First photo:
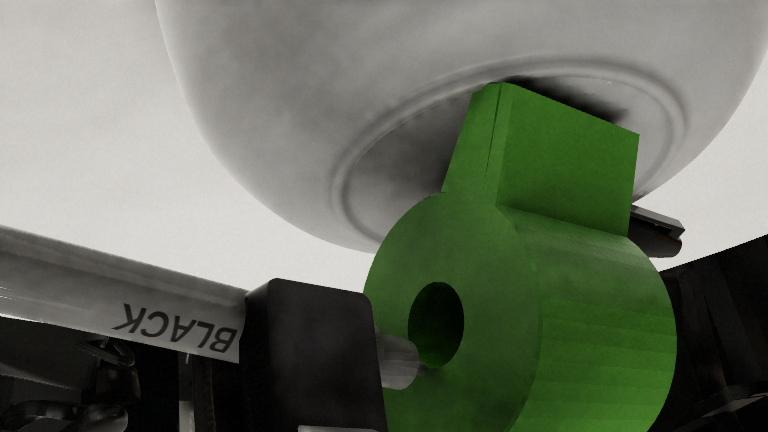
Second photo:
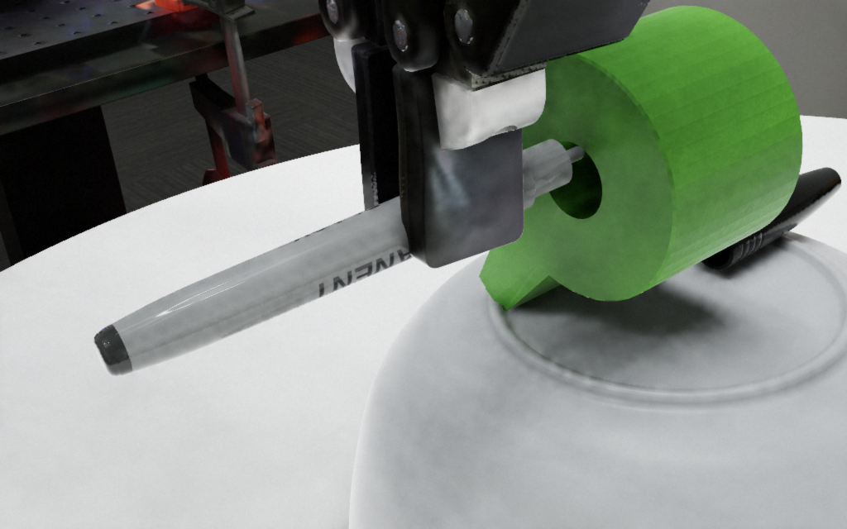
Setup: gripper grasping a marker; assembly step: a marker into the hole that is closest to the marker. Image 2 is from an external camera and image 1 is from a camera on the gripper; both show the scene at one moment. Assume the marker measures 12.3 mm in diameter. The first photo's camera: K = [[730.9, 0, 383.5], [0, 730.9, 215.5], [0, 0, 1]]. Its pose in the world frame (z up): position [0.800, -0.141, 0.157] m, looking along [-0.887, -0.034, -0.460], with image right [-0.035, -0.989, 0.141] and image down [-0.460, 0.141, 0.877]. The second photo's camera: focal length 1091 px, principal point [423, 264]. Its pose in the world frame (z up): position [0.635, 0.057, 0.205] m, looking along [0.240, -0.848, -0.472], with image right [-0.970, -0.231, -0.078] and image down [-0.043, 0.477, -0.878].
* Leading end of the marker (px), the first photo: [425, 370]
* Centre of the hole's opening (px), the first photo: [434, 324]
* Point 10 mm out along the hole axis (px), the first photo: [395, 319]
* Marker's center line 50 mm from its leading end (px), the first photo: [200, 316]
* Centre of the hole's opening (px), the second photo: [572, 180]
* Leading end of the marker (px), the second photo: [583, 150]
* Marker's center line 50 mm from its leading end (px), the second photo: [371, 241]
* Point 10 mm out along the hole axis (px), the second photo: [537, 195]
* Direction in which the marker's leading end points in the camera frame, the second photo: [0.84, -0.38, 0.39]
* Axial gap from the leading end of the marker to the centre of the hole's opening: 1 mm
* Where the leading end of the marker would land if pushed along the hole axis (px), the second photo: [586, 149]
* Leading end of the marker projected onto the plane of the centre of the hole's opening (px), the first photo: [428, 370]

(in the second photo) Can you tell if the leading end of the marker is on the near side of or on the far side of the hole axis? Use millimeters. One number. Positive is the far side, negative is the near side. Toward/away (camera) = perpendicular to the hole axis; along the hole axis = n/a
-8

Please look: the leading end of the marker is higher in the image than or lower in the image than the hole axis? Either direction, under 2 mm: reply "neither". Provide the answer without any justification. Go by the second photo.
Higher

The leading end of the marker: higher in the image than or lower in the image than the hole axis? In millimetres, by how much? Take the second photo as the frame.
Higher, 5 mm

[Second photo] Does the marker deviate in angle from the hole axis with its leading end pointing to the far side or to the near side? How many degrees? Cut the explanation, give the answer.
Near side, 8.2°

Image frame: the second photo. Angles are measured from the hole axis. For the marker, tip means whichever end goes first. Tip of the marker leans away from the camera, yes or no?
No

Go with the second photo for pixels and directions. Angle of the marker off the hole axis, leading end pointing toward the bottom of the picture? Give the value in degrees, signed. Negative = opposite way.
-0.4

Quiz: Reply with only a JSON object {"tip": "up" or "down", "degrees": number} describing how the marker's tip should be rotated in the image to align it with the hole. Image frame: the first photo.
{"tip": "up", "degrees": 6.9}

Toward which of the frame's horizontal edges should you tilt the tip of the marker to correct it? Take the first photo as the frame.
Toward the top edge
